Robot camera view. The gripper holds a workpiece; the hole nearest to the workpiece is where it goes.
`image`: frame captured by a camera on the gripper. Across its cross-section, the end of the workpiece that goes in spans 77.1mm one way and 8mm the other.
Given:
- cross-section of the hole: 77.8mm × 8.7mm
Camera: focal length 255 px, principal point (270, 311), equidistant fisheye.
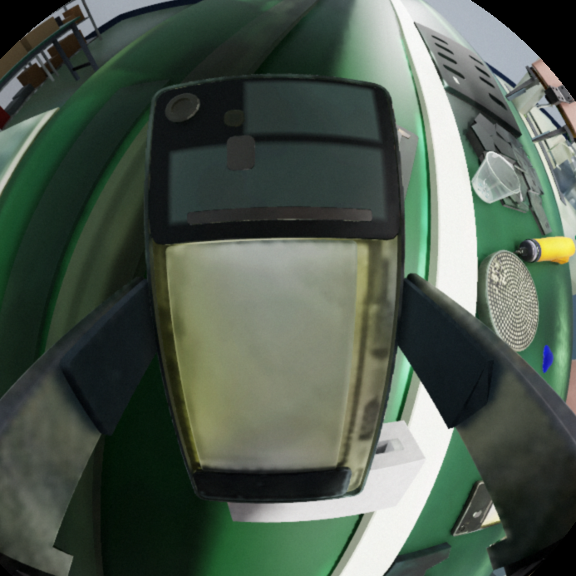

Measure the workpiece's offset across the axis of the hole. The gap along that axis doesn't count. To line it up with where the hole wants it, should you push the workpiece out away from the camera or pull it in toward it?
Push out

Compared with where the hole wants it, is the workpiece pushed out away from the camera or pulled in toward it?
Pulled in

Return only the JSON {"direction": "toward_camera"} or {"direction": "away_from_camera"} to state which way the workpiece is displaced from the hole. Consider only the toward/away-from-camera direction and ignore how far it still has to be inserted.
{"direction": "toward_camera"}

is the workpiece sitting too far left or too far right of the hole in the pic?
too far left

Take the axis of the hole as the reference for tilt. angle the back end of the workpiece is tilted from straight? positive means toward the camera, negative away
-5°

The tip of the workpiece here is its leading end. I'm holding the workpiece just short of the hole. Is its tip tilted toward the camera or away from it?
Toward the camera.

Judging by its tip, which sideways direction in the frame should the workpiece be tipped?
Left

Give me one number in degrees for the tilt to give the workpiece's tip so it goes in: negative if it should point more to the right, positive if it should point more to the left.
+3°

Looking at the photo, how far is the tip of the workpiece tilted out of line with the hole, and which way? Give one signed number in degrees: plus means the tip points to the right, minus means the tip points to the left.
3°
